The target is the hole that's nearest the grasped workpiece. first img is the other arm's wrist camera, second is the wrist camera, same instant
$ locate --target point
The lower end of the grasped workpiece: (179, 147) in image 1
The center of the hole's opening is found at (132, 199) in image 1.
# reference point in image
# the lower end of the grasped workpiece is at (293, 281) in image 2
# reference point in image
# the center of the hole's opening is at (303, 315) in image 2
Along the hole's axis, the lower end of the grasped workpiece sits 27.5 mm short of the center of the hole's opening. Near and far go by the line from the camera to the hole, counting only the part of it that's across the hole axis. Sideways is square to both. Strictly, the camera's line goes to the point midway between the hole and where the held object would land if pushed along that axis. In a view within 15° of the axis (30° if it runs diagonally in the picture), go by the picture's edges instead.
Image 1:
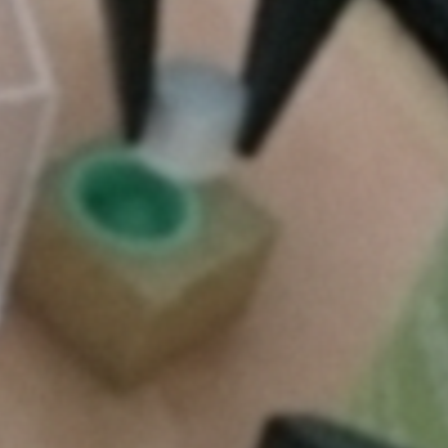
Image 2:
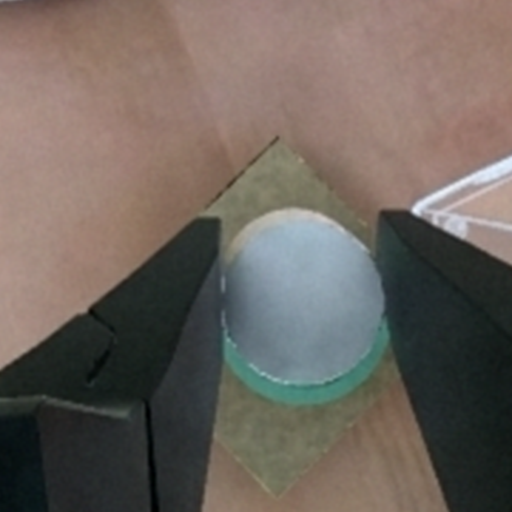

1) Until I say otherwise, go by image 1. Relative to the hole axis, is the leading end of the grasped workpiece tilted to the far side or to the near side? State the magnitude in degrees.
0°
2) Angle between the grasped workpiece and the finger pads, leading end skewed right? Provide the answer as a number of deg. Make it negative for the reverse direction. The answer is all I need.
0
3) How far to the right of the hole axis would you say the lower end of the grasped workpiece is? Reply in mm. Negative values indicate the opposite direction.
6.8
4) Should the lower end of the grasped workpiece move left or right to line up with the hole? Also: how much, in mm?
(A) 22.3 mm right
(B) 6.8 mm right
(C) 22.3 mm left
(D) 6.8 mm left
D
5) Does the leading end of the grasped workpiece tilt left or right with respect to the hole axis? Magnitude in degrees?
0°
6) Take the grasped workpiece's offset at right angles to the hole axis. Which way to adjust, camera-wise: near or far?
Far.
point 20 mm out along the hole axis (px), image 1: (152, 138)
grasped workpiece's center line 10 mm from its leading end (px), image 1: (191, 114)
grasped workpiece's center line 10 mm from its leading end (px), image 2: (298, 292)
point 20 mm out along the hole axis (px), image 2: (313, 339)
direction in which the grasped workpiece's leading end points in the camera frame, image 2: [-0.02, 0.05, 1.00]
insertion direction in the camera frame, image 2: [-0.02, 0.04, 1.00]
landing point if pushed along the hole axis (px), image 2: (283, 260)
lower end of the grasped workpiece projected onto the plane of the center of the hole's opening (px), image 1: (149, 232)
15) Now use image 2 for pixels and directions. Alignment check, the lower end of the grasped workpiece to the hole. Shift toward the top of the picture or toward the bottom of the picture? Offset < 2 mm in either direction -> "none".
down
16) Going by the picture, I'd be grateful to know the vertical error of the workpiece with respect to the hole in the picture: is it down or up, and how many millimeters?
Up, 10.7 mm
